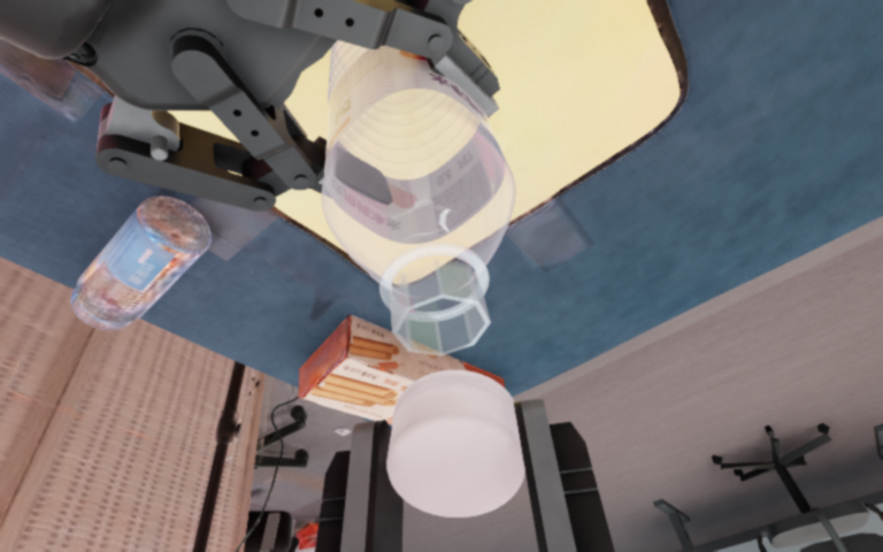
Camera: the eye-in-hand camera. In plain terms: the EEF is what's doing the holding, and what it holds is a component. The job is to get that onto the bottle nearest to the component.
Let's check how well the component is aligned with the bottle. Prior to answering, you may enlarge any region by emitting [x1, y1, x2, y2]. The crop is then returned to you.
[270, 222, 600, 552]
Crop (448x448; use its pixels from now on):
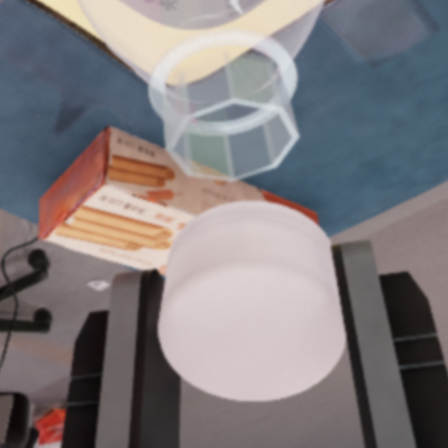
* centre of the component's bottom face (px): (251,268)
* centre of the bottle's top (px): (233,143)
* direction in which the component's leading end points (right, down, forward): [0.03, -0.44, 0.90]
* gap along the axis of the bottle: 20.7 mm
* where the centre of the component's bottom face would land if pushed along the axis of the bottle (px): (237,178)
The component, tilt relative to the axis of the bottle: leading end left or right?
right
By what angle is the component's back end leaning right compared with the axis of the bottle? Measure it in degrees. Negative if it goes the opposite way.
-6.4
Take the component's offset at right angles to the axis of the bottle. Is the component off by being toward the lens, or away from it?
Away from the lens, 12.1 mm.
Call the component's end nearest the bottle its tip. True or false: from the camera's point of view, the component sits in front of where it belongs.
False
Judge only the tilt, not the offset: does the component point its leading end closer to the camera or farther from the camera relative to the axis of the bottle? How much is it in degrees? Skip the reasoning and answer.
farther, 20.2 degrees
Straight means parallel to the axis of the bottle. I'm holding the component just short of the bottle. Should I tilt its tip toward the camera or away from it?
Toward the camera.
